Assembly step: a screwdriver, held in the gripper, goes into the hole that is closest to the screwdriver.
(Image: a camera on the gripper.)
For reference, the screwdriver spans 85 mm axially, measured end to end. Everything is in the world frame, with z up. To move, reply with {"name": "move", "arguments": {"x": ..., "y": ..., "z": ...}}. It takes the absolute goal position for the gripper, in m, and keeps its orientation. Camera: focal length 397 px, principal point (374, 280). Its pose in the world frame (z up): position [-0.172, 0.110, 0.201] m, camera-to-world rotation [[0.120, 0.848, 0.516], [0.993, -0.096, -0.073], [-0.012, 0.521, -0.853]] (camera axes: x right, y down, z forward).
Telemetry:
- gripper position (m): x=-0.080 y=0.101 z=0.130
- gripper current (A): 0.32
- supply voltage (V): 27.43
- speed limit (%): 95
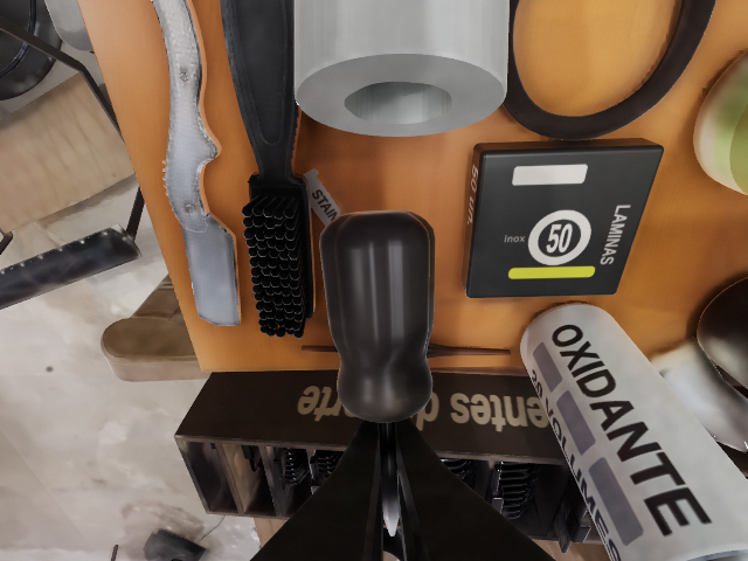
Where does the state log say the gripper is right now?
x=-0.080 y=0.101 z=0.130
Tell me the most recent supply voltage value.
27.43 V
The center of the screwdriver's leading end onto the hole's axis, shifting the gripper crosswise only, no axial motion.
{"name": "move", "arguments": {"x": -0.074, "y": 0.105, "z": 0.120}}
